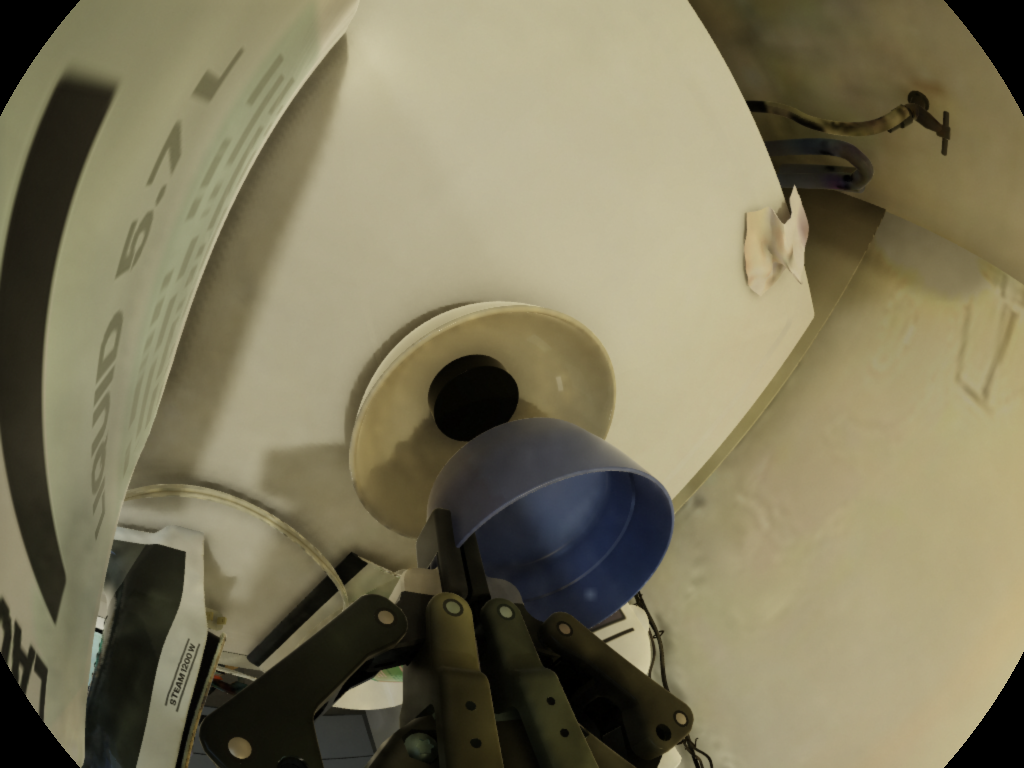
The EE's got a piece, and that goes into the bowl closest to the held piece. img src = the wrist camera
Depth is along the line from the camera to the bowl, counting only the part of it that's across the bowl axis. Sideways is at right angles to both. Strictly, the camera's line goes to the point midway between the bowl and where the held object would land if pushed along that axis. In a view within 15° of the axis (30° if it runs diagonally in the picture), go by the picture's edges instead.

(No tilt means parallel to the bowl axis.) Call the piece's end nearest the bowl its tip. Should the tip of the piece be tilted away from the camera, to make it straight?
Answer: No

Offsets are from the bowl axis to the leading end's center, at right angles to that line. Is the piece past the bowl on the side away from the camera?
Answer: Yes

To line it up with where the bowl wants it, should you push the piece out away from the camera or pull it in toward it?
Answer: Pull in
